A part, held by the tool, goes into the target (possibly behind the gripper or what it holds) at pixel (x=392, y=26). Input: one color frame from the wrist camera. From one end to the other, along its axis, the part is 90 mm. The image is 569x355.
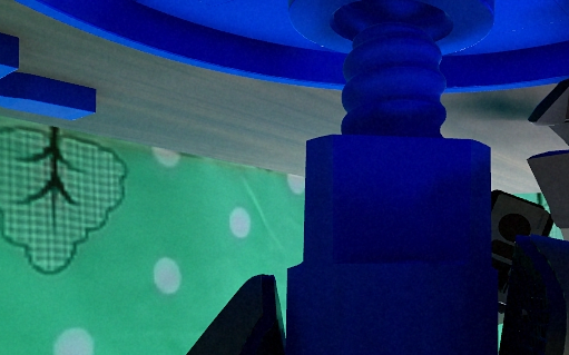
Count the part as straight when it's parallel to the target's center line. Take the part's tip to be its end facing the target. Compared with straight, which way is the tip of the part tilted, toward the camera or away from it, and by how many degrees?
Away from the camera, 4.8°
